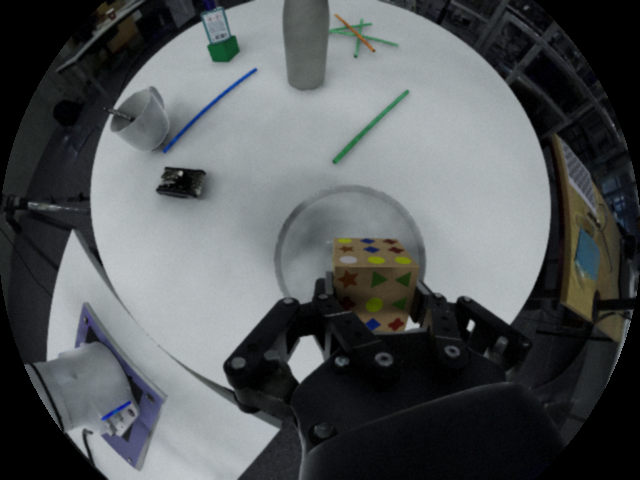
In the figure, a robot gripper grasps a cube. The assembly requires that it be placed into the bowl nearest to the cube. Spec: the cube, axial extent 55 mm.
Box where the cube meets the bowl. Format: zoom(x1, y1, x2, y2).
zoom(190, 180, 450, 440)
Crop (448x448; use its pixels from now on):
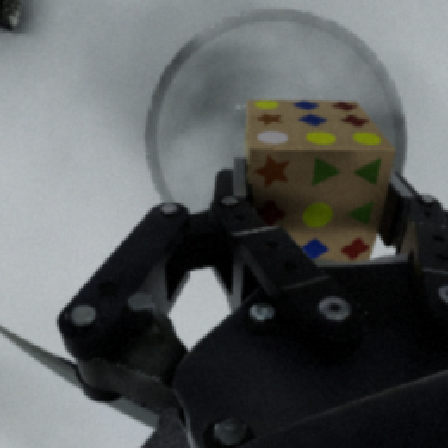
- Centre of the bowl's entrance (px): [283, 137]
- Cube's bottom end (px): [298, 150]
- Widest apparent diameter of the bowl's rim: 252 px
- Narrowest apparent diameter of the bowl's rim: 249 px
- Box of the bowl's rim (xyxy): [150, 15, 400, 267]
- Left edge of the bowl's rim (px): [150, 136]
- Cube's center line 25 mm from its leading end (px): [305, 174]
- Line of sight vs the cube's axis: 27 degrees
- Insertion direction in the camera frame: [-0.04, 0.18, 0.98]
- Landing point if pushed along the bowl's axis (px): [289, 152]
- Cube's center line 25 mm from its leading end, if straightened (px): [311, 146]
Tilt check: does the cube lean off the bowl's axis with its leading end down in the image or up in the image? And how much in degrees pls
29 degrees up
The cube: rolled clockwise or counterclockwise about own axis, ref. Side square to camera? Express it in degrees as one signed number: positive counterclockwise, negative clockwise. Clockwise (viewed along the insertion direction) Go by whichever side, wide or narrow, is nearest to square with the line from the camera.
-20
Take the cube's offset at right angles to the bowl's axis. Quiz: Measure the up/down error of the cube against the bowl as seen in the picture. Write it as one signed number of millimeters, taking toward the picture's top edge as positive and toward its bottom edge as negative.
-8.3 mm
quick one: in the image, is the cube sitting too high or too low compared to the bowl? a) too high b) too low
b
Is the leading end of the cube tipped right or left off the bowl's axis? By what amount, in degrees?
4 degrees right
